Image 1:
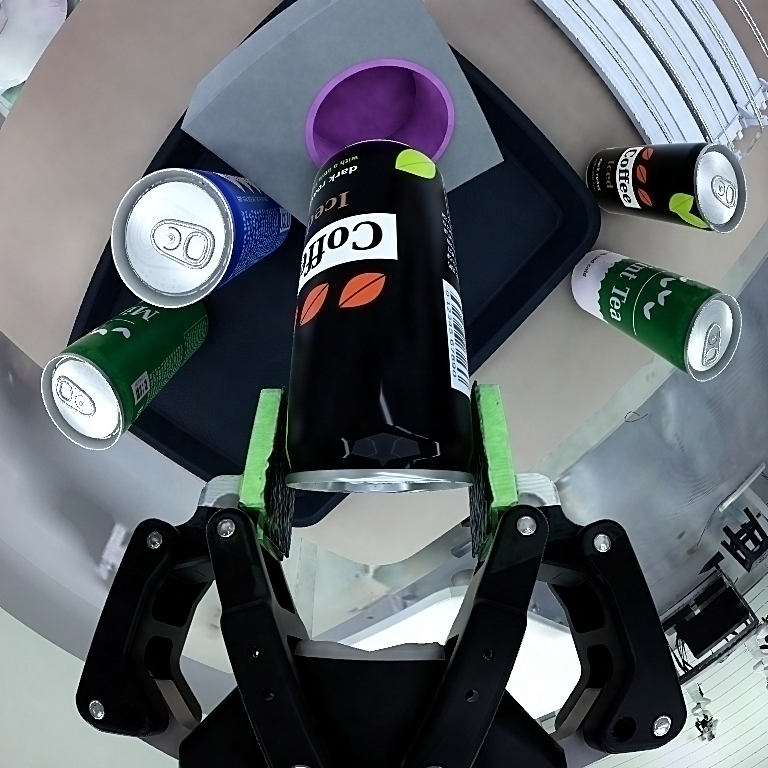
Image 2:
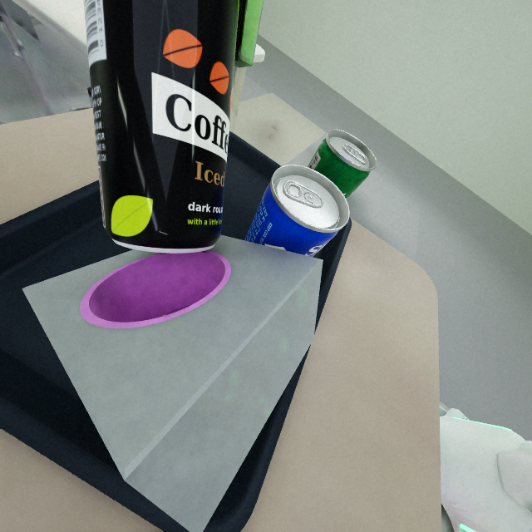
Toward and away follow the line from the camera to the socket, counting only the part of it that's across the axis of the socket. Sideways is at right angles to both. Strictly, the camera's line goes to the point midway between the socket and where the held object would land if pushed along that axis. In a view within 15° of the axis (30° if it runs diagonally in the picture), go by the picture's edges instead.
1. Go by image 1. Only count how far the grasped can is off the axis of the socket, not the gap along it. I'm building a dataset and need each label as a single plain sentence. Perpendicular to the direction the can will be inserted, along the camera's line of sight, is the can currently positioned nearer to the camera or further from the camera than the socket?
It is positioned further from the camera.
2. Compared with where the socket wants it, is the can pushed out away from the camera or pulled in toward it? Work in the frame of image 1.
Pushed out
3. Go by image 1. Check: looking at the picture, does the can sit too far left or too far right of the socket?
Too far left
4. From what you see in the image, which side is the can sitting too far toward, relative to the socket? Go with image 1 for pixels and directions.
The left
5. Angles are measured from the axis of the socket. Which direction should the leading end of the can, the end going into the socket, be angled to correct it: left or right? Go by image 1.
left
